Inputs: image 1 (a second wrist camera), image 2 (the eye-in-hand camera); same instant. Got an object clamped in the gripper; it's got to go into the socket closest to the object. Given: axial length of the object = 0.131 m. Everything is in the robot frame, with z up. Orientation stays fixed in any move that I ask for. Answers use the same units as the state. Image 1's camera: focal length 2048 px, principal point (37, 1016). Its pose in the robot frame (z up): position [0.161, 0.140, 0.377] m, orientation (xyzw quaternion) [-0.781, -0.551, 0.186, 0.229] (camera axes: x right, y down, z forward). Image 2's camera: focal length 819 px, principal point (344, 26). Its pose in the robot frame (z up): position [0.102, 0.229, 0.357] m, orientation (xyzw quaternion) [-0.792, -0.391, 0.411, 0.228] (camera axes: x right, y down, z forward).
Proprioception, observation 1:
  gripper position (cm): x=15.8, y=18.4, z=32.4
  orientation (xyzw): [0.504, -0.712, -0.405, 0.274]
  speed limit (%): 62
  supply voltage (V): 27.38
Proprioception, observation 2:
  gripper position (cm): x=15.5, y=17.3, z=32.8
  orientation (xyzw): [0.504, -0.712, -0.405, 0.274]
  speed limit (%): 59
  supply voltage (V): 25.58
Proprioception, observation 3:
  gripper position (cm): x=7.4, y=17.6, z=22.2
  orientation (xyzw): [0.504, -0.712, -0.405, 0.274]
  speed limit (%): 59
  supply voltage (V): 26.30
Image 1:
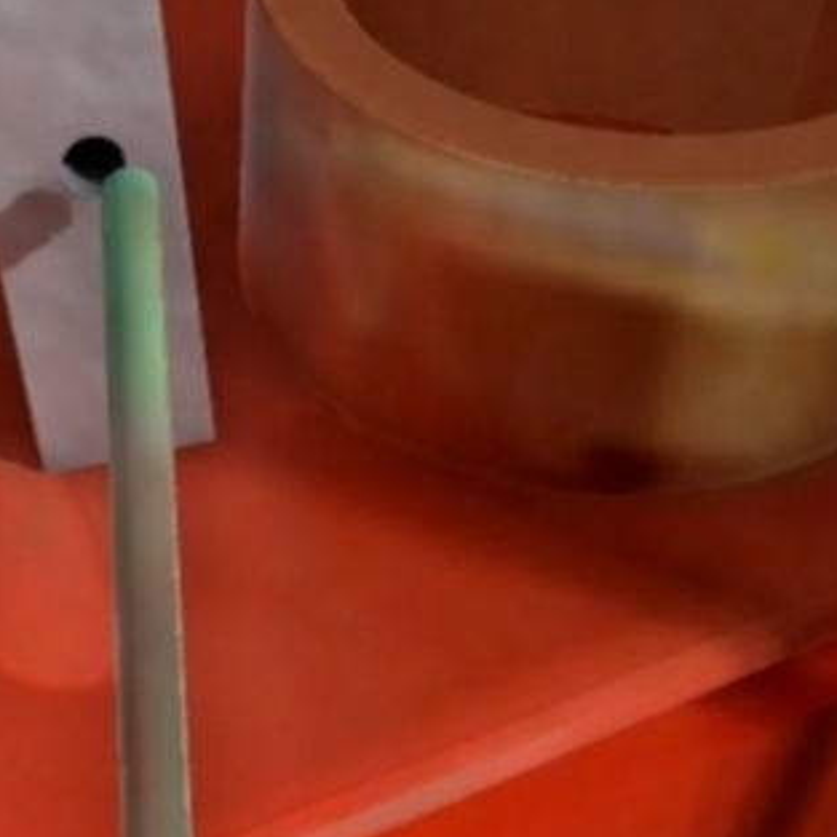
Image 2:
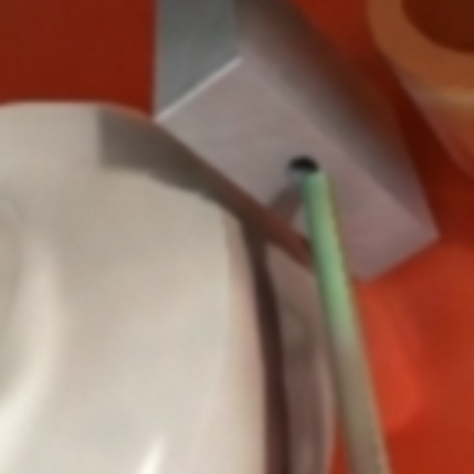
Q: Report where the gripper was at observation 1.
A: x=15.8, y=18.4, z=32.4

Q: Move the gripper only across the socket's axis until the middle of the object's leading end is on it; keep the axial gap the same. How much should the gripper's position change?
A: x=-0.1, y=-0.3, z=-0.1
